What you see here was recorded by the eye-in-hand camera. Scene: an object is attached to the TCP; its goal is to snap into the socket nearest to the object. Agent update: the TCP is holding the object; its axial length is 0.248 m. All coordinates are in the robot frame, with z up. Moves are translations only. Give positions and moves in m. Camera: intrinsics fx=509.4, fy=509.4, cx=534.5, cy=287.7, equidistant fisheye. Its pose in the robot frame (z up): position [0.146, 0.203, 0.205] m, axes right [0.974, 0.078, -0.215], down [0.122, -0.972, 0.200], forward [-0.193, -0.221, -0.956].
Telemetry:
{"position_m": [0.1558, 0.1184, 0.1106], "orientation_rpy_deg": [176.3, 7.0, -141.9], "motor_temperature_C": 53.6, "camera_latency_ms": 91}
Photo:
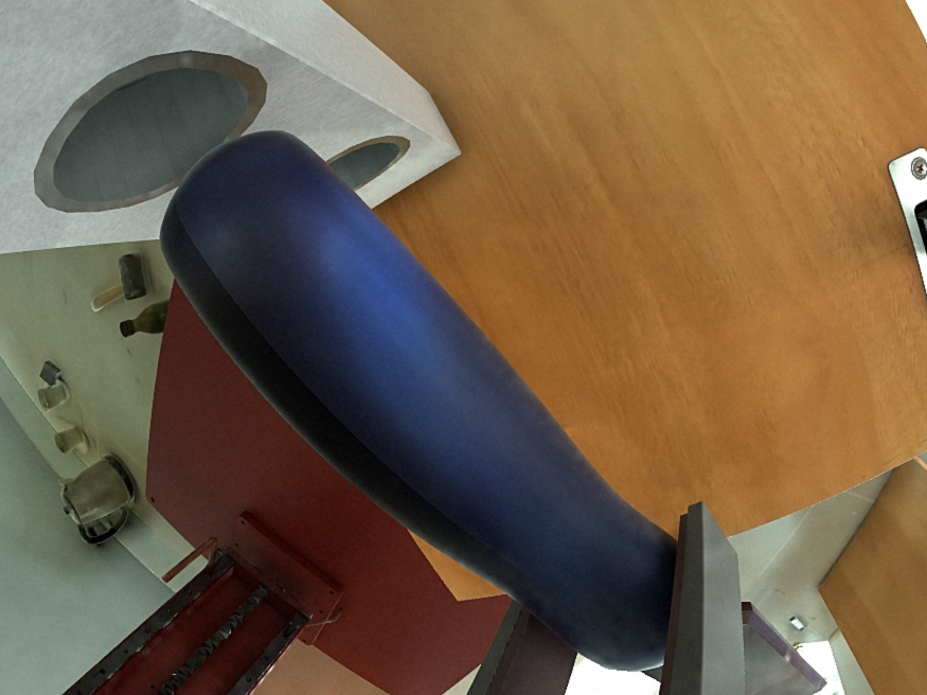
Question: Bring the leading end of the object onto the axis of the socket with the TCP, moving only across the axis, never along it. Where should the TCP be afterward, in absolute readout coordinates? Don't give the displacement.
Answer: [0.1515, 0.1155, 0.1157]
